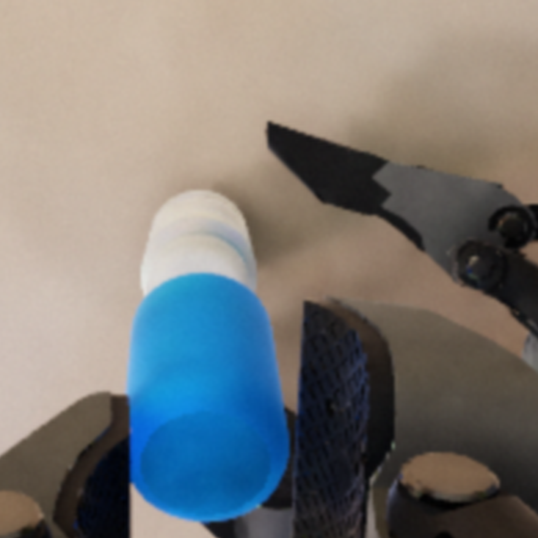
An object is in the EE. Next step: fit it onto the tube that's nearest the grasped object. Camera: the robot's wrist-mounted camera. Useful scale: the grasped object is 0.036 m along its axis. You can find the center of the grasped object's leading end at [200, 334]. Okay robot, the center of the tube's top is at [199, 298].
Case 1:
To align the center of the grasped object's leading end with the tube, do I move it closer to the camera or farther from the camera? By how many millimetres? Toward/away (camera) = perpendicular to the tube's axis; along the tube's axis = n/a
1 mm farther
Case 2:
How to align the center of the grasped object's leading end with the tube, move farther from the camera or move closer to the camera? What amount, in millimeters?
1 mm farther
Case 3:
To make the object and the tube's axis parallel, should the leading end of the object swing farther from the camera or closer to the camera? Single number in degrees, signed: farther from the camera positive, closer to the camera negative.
12
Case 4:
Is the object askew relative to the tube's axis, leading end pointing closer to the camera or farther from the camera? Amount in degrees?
12° closer
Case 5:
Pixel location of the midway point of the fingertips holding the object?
[211, 428]
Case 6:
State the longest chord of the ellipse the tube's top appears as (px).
107
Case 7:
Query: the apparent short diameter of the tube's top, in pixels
103
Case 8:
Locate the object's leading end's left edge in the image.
[130, 334]
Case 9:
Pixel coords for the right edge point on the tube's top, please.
[253, 297]
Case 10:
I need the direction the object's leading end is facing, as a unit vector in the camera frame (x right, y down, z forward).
[0.04, -0.46, 0.89]
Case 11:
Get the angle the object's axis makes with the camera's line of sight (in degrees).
31
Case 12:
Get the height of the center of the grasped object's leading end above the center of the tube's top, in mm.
25
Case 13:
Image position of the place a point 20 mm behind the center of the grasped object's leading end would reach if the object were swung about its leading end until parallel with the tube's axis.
[201, 374]
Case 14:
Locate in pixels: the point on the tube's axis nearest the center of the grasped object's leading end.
[199, 337]
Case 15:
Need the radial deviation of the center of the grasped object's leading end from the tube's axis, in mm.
1
